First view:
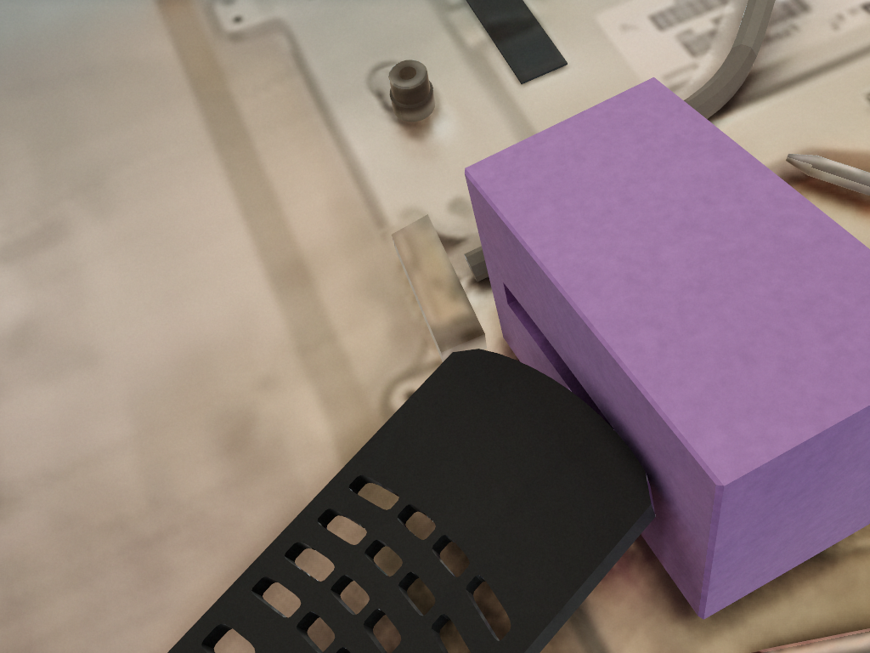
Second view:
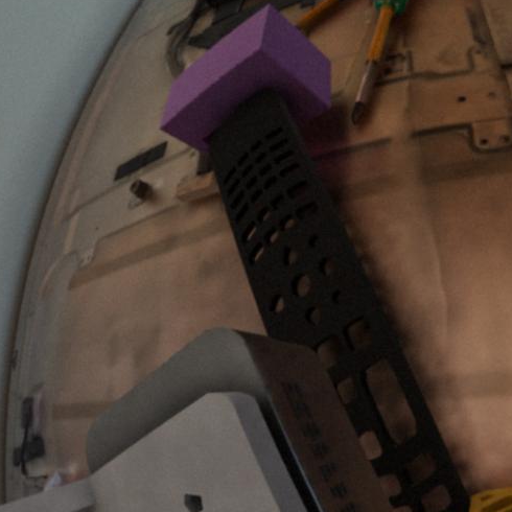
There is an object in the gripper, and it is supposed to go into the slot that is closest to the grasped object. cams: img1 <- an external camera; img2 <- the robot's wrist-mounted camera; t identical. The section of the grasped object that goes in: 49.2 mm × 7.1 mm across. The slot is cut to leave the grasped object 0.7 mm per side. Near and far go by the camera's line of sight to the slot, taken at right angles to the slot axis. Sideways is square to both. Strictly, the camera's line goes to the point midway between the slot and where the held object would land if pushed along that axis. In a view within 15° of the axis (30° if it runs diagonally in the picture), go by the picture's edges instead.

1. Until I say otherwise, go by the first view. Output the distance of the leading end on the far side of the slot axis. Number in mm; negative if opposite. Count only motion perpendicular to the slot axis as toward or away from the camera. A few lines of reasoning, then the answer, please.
The first view: leading end at [571, 397], slot at [564, 372]
The second view: leading end at [238, 112], slot at [235, 121]
Let g be the gap along the axis, d the offset away from the first view's camera, and s the offset downward in the first view
s ≈ 4.7 mm
In the first view it looks 1.1 mm out along the axis: 0.97 g + 0.23 d = 1.1
In the second view it looks -5.1 mm out along the axis: 0.71 g + 0.65 d - 0.26 s = -5.1
Solving: g = 3.4 mm, d = -9.7 mm
Answer: -9.7
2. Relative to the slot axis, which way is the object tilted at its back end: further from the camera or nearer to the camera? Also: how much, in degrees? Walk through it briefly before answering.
If it were straight, the object would be seen about 77° from end-on
It's seen about 77° from end-on
Its back end leans 77 - 77 = 0°
Answer: 0°
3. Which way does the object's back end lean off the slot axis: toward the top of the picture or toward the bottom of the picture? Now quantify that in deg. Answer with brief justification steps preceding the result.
Leading end at [571, 397]
50 mm back along its center line: [385, 604]
If it were straight, that would be at [328, 525]
The difference has a component of 96.1 px toward the bottom of the picture
At about 5.76 px/mm, that's 96.1 / 5.76 = 16.7 mm
Its back end leans asin(16.7 / 50) = 20° that way, so its leading end points toward the top of the picture
Answer: 20° down
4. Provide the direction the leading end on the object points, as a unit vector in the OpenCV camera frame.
[0.68, -0.71, 0.17]
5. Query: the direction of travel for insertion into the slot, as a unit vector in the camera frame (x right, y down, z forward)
[0.89, -0.45, 0.11]
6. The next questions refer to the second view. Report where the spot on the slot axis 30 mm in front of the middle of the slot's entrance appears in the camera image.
[229, 161]
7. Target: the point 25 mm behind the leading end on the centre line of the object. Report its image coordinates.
[249, 141]
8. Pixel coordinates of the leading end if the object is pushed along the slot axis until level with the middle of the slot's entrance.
[239, 108]
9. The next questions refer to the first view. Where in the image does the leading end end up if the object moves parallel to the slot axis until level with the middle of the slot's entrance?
[587, 388]
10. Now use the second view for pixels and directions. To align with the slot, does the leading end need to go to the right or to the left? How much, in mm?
0.8 mm left
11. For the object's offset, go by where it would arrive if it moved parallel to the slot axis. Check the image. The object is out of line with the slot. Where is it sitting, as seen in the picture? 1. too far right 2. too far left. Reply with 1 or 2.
1
